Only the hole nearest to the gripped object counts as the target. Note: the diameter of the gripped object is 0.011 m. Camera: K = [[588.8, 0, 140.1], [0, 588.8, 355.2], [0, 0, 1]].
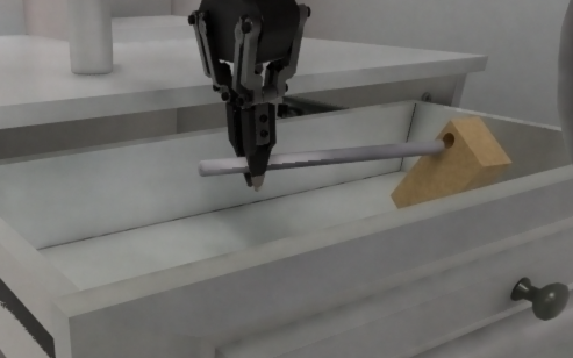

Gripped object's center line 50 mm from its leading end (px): (390, 151)
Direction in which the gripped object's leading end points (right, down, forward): [0.94, -0.18, 0.29]
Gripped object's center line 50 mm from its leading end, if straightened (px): (390, 152)
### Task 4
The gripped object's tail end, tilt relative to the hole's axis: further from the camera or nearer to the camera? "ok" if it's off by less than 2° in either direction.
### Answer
ok
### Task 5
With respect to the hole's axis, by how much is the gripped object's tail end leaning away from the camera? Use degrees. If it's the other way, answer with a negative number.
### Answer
0
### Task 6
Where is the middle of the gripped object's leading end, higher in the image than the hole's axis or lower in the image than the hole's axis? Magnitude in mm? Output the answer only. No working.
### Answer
Lower, 4.2 mm
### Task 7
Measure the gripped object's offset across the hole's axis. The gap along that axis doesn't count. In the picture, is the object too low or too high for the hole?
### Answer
It's too low in the picture.
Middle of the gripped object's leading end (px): (440, 146)
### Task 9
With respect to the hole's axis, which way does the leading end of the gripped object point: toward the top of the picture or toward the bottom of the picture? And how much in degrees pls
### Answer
Down, 1°
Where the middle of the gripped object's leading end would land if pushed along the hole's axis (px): (446, 146)
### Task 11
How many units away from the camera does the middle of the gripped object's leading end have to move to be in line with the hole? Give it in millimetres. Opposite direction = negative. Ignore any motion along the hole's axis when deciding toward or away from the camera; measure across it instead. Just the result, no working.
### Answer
-1.6
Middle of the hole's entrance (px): (448, 140)
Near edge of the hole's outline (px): (454, 139)
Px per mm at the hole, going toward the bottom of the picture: 1.3
